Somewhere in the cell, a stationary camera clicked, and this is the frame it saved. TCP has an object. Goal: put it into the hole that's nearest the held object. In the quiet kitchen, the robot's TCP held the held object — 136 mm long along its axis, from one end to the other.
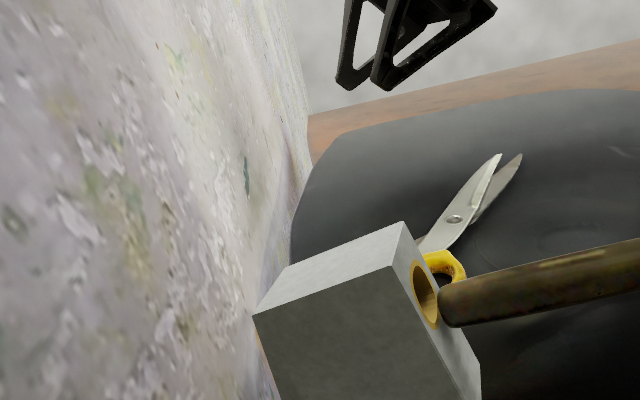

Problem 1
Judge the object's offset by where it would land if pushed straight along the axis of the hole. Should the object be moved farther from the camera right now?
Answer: No
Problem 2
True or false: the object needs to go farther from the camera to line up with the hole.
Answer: False
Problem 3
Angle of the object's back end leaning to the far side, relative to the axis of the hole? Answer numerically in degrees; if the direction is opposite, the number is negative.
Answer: 2
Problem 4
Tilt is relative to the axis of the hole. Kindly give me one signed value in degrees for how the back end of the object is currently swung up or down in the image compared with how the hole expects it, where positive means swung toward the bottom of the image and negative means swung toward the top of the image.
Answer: +4°
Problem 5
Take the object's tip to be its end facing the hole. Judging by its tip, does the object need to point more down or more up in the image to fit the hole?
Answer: down
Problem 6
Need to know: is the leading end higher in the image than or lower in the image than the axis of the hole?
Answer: Lower
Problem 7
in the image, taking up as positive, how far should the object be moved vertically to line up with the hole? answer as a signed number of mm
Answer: +5.1 mm
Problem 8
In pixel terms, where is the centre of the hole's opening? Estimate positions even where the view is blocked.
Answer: [425, 293]
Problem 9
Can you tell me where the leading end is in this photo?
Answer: [441, 308]
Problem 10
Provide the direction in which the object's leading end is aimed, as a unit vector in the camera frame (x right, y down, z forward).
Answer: [-0.87, 0.31, 0.40]
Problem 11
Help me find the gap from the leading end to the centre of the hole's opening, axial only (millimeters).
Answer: 1.8 mm
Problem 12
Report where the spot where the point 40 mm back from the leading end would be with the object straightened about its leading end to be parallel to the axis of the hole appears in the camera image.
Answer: [597, 260]
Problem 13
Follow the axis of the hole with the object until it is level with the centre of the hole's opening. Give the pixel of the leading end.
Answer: [434, 310]
